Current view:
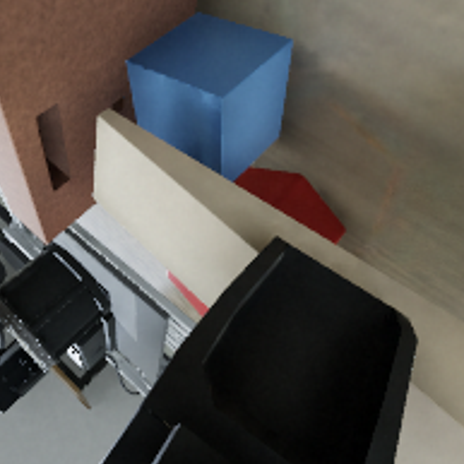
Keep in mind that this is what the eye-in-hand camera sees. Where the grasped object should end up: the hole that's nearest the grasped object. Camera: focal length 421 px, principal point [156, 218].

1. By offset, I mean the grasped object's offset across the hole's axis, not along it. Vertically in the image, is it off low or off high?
High

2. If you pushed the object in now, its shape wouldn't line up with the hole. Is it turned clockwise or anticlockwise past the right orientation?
It's turned clockwise past it.

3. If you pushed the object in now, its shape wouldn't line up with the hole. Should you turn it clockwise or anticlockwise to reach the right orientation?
Turn it anticlockwise.

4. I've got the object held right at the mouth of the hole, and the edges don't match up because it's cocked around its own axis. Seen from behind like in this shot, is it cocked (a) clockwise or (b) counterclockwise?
a

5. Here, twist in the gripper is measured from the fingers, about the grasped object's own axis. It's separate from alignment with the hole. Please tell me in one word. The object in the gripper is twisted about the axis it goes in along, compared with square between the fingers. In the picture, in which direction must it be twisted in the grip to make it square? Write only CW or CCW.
CCW

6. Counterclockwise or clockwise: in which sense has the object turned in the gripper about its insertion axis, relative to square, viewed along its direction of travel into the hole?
Clockwise

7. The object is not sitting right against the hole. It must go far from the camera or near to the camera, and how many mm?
Far from the camera, by 2.0 mm.

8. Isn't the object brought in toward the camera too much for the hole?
Yes

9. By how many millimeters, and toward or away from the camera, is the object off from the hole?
2.0 mm toward the camera.
